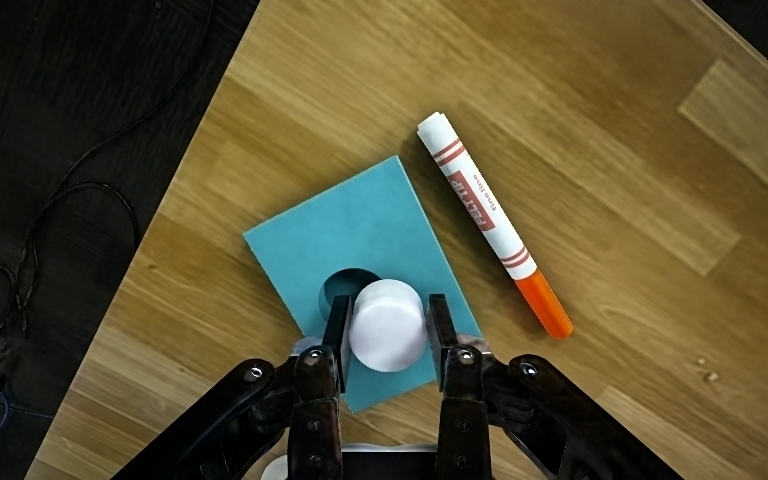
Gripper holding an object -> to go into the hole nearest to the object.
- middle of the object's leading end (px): (388, 311)
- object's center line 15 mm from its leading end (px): (388, 326)
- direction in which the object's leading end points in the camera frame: [0.02, -0.25, 0.97]
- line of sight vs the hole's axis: 26 degrees
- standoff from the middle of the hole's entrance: 1.1 mm
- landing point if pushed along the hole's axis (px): (388, 310)
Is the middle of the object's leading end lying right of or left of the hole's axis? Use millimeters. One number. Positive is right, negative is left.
17.0
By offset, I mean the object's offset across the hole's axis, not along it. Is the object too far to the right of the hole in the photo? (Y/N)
Y
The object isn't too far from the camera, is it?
Yes, it is.
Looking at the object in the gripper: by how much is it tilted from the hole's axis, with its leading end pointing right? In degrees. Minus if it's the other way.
0
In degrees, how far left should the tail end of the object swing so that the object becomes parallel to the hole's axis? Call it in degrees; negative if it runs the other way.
0
